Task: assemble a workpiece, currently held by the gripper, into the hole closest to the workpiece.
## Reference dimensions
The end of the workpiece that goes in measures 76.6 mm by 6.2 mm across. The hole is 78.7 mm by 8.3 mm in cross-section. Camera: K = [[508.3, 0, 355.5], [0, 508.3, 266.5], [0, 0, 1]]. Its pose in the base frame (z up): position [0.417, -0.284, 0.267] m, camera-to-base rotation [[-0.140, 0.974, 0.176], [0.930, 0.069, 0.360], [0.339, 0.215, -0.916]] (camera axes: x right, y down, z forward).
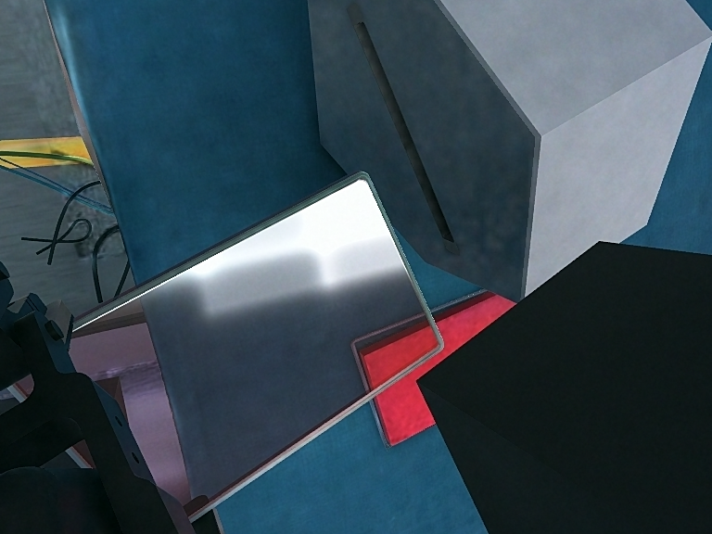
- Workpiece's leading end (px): [407, 262]
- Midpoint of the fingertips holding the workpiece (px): [114, 425]
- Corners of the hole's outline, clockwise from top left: [353, 26], [363, 20], [455, 243], [443, 239]
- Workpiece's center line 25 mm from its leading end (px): [348, 297]
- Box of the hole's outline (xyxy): [353, 20, 455, 243]
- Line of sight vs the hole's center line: 67 deg
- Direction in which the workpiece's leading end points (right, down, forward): [0.84, -0.50, 0.19]
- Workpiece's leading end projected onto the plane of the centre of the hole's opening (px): [445, 238]
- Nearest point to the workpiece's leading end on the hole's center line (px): [364, 164]

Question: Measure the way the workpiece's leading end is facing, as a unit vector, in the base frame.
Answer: [-0.57, 0.82, 0.00]

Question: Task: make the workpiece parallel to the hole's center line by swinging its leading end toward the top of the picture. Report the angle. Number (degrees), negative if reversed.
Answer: 0

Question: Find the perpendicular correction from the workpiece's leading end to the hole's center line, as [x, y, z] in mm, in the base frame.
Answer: [-31.6, -22.2, 2.3]

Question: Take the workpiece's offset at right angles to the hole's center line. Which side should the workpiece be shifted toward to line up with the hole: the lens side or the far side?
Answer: the lens side

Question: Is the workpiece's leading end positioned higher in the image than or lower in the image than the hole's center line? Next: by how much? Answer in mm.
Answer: 36.1 mm lower

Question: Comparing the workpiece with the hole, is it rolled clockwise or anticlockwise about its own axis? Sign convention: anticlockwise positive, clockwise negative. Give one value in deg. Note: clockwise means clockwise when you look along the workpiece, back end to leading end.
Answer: 0
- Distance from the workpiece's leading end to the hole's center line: 38.7 mm
